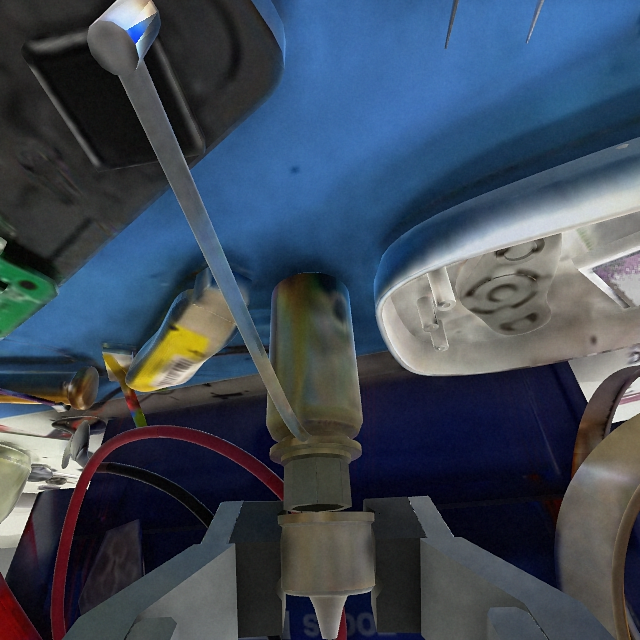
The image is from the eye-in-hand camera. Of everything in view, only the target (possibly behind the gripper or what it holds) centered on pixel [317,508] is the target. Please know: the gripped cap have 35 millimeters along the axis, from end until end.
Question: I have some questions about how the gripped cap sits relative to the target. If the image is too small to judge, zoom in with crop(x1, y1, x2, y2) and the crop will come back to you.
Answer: crop(230, 440, 420, 630)
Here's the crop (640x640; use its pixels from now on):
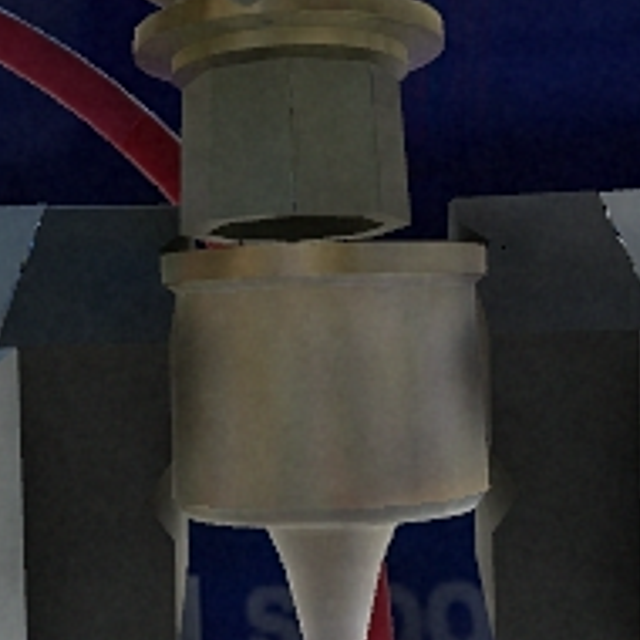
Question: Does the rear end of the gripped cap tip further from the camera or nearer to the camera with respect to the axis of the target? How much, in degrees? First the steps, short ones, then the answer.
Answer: If it were straight, the gripped cap would be seen about 84° from end-on
It's seen about 87° from end-on
Its rear end leans 87 - 84 = 3° further from the camera, so its leading end points nearer to the camera
Answer: 3° further
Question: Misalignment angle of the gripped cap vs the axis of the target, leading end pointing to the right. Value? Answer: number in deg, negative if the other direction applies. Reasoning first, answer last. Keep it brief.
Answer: Leading end at [322, 252]
10 mm back along its center line: [329, 452]
If it were straight, that would be at [332, 453]
The difference has a component of 2.9 px to the left
At about 17.73 px/mm, that's 2.9 / 17.73 = 0.2 mm
Its rear end leans asin(0.2 / 10) = 1° that way, so its leading end points to the right
Answer: +1
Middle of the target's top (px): [295, 229]
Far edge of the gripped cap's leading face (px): [322, 260]
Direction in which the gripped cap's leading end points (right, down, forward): [-0.03, -0.86, 0.52]
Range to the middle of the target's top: 8.3 cm
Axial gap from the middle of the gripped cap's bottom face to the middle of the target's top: 1.1 mm
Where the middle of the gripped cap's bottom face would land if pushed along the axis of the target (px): [322, 232]
